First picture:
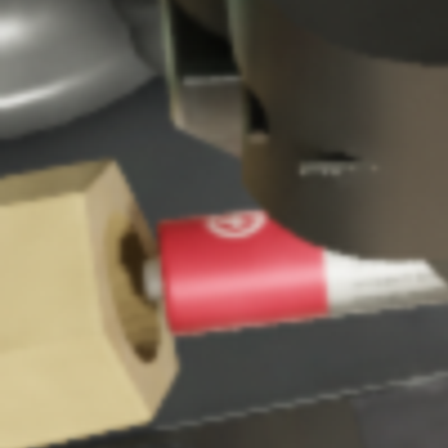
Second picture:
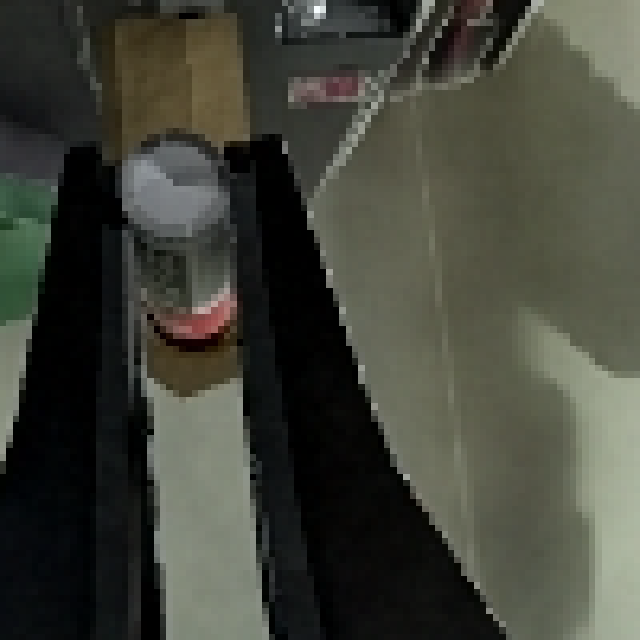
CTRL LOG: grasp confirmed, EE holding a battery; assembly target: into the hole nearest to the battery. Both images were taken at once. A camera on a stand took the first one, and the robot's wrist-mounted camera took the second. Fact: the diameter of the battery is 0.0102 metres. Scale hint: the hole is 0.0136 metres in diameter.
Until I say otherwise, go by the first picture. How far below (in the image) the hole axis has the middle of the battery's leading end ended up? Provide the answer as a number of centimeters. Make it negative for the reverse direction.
-0.03
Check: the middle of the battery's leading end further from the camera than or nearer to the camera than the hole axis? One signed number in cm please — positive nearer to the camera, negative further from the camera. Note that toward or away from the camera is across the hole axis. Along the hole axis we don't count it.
-0.06
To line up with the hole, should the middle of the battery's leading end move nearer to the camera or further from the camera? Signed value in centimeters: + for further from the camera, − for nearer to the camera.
-0.06
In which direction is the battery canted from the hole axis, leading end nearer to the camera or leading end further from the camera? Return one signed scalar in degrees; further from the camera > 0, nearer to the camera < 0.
-12
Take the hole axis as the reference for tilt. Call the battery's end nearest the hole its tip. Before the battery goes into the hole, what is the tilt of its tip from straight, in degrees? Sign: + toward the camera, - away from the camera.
+12°
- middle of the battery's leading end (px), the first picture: [145, 281]
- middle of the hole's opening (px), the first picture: [133, 286]
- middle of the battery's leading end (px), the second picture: [191, 299]
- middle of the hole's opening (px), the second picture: [196, 302]
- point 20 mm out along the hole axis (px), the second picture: [199, 302]
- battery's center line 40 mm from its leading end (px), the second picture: [176, 198]
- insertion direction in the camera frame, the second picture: [-0.08, 0.01, 1.00]
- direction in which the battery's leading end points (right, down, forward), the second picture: [-0.04, 0.24, 0.97]
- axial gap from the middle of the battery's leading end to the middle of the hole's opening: 0.08 cm
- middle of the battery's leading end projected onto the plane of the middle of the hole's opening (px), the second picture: [191, 299]
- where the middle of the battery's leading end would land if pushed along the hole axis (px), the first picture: [134, 283]
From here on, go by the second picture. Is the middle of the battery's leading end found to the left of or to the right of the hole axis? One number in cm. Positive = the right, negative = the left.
-0.06
